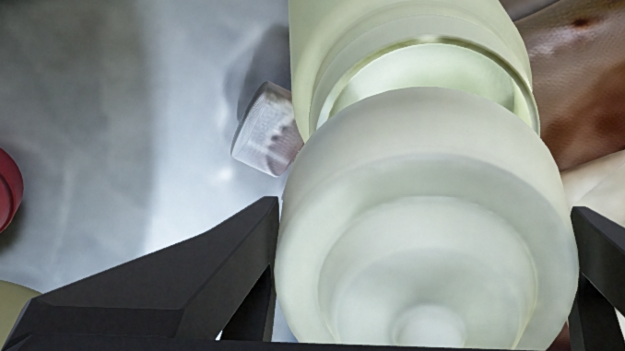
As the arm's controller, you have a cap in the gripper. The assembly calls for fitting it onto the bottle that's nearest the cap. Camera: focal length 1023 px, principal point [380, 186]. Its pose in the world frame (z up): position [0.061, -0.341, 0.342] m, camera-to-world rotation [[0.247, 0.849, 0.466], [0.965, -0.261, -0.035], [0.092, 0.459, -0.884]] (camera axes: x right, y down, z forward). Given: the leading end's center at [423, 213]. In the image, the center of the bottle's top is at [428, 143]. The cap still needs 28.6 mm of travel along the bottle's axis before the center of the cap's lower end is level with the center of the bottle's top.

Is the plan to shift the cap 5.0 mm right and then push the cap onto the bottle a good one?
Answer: Not yet. Swing the cap's rear end 7° right, pivoting on its leading end. Then make that move, and guide it straight on.

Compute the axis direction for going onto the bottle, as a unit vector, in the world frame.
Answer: [0.00, 0.00, -1.00]

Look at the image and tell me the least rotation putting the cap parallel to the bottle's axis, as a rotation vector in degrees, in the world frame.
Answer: [-7, -1, 0]

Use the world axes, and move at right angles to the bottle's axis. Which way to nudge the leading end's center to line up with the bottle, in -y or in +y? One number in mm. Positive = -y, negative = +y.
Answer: -5.0
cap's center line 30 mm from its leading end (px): [427, 307]
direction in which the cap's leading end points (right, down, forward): [0.01, -0.51, 0.86]
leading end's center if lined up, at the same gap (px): [448, 206]
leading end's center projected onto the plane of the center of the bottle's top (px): [406, 150]
